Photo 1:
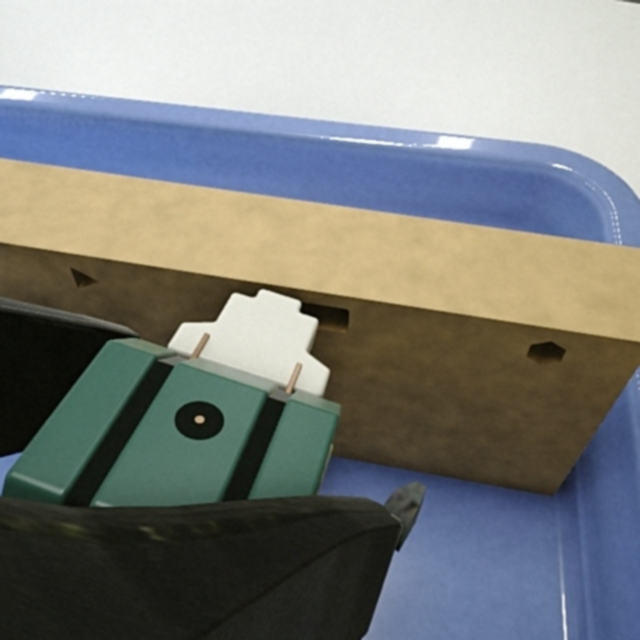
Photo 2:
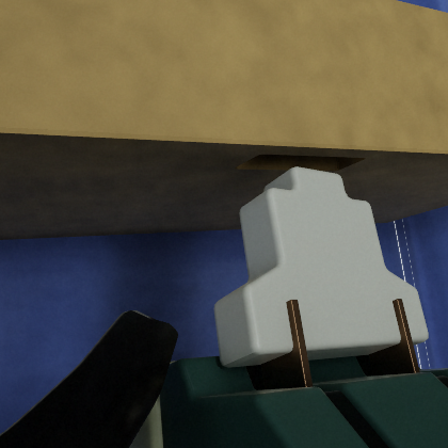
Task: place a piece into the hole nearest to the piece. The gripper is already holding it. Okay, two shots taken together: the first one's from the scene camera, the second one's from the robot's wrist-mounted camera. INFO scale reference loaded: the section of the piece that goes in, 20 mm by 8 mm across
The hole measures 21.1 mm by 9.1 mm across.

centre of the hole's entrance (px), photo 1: [305, 314]
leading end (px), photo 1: [279, 307]
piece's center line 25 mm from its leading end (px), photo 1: [242, 381]
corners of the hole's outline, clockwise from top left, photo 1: [261, 295], [349, 309], [347, 333], [263, 319]
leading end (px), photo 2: [302, 179]
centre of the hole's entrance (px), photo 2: [302, 163]
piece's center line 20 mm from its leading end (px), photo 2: [327, 309]
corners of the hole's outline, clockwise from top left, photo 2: [232, 168], [260, 154], [367, 158], [336, 171]
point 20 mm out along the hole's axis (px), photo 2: [317, 284]
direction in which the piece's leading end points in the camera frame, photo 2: [-0.20, -0.88, 0.43]
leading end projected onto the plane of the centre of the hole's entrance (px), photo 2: [298, 151]
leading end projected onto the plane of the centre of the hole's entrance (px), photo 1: [283, 292]

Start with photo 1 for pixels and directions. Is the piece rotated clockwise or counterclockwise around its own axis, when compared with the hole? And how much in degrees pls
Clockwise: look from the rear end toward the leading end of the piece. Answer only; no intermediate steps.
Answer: 7.8° clockwise

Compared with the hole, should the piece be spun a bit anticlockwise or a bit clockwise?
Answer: anticlockwise

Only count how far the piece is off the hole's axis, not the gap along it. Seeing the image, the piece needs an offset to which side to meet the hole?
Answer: The right

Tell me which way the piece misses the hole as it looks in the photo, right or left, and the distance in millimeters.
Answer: Left, 6.3 millimeters

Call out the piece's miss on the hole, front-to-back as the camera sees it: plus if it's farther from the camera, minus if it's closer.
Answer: -5.8 mm

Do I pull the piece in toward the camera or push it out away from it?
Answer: Push it out away from the camera, 5.8 mm.

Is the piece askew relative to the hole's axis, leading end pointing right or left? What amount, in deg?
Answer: 5.7° right

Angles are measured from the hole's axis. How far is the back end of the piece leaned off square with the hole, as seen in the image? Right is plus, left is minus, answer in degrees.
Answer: -5.7°

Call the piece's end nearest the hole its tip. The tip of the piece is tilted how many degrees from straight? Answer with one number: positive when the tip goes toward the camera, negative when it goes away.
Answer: -10.7°

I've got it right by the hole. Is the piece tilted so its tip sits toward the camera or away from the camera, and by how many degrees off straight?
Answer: Tip away from the camera, 10.7°
